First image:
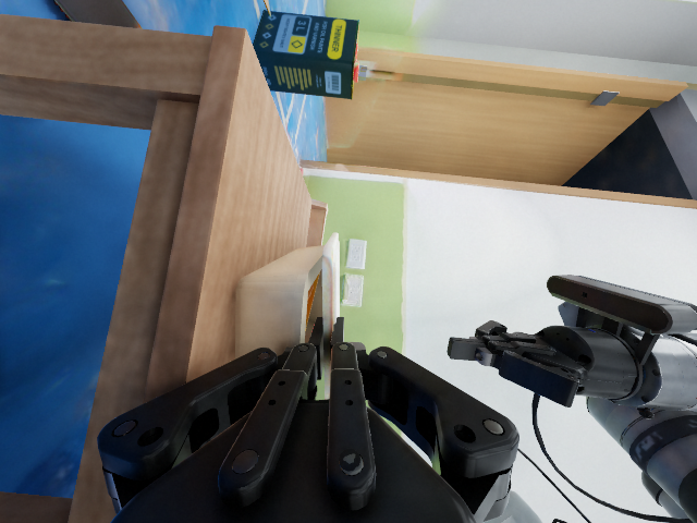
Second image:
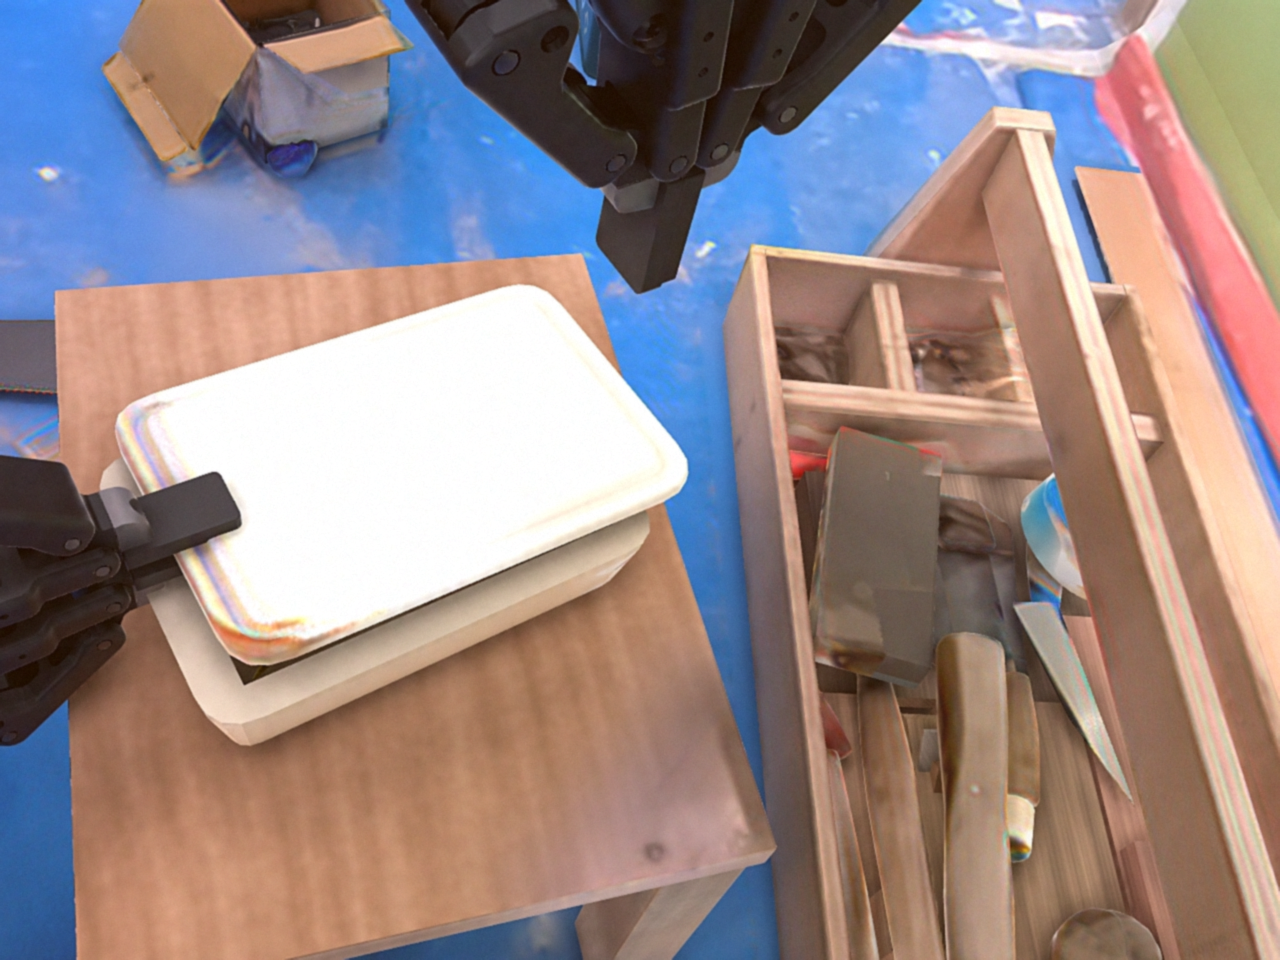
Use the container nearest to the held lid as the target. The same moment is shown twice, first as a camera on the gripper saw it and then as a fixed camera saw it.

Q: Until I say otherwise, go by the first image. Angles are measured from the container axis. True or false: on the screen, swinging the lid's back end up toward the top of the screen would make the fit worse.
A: True

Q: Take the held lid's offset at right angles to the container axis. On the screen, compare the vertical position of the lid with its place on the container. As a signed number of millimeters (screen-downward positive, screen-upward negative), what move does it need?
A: +14.8 mm

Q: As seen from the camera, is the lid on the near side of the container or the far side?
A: far

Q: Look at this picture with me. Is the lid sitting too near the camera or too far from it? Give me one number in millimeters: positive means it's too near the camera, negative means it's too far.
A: -10.1 mm

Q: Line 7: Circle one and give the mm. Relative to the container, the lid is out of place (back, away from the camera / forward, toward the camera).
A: Back, away from the camera, 10.1 mm
